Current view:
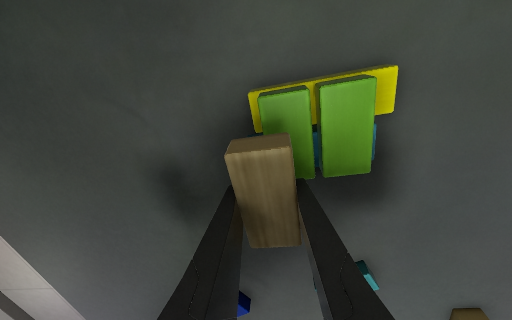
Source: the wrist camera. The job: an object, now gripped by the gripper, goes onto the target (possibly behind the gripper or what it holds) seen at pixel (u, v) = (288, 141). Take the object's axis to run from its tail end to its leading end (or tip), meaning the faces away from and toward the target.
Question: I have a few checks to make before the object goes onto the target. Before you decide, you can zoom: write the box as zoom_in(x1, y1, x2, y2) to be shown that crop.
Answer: zoom_in(150, 40, 410, 300)
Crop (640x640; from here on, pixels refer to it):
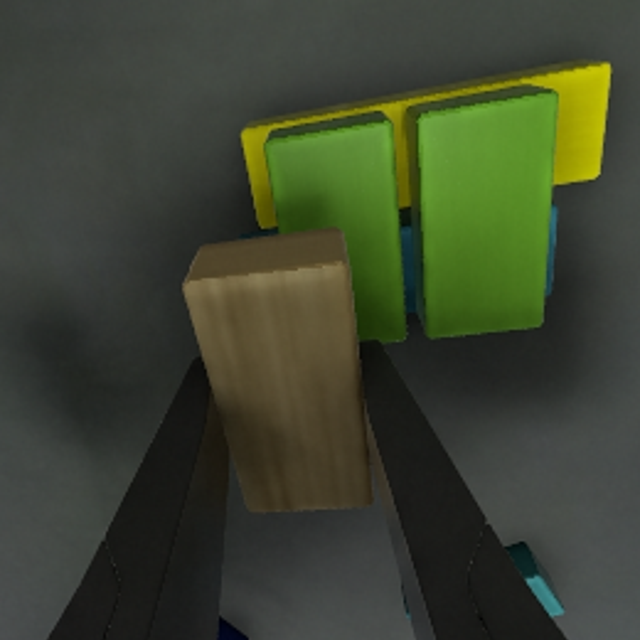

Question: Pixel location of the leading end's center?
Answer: (291, 358)

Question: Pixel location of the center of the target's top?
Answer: (341, 250)

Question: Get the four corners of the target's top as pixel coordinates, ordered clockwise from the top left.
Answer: (260, 140), (394, 117), (409, 343), (299, 355)

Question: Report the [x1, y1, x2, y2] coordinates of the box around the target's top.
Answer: [260, 117, 409, 355]

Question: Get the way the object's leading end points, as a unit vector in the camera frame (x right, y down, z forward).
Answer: [0.08, -0.50, 0.86]

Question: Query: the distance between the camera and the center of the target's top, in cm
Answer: 12.0 cm

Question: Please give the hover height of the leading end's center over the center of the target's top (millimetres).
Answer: 25.1 mm

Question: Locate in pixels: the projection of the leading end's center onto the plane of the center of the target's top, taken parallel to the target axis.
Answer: (295, 301)

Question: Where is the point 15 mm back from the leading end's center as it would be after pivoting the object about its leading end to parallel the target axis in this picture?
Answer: (288, 405)

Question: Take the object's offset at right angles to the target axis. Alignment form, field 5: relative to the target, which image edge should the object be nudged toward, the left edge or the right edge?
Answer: Right edge

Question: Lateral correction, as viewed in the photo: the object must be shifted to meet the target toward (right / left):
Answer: Right

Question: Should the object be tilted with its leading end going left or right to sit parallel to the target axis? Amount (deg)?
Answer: Right, 1 degree

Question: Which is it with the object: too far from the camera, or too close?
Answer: Too far from the camera, 13.1 mm.

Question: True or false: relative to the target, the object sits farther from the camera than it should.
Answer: True

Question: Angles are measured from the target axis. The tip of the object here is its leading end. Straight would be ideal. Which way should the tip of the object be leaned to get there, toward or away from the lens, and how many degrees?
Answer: Away from the lens, 3°

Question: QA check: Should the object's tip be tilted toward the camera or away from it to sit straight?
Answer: The tip should be tilted 3° away from the camera.
